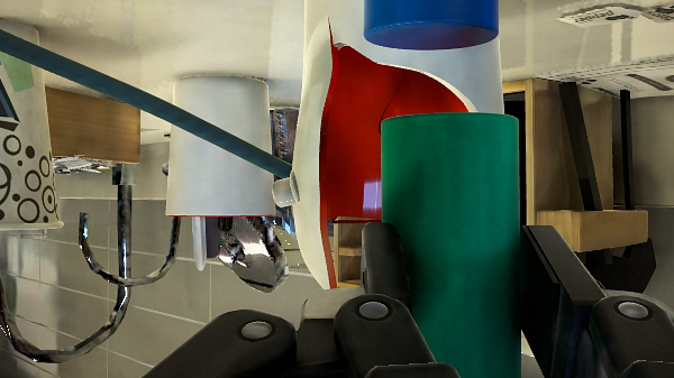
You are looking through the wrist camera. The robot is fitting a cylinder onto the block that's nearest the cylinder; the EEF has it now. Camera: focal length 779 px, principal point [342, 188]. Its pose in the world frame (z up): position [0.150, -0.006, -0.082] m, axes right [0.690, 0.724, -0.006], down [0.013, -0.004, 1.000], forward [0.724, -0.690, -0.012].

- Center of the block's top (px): [430, 38]
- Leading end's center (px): [449, 119]
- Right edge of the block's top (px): [499, 36]
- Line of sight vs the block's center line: 78°
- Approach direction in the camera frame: [0.01, -1.00, 0.01]
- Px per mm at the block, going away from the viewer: 0.9
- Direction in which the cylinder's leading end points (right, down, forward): [-0.01, -1.00, 0.02]
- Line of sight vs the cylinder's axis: 84°
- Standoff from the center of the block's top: 18.2 mm
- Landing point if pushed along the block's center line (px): [449, 36]
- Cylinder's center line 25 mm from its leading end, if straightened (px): [448, 234]

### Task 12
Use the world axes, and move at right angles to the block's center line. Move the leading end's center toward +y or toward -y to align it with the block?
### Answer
-y

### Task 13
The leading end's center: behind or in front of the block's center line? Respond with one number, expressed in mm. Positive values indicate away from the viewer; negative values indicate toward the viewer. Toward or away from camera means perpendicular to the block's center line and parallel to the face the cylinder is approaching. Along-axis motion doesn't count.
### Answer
-1.7

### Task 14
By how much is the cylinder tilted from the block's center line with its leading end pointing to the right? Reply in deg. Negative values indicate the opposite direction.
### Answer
-1

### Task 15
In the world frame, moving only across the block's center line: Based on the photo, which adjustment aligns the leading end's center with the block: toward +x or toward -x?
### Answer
-x

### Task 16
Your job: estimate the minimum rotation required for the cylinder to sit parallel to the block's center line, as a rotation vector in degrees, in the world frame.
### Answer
[1, 0, 0]

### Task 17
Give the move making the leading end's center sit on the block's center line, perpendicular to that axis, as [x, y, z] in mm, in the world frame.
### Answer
[-1.1, -4.3, 0.0]
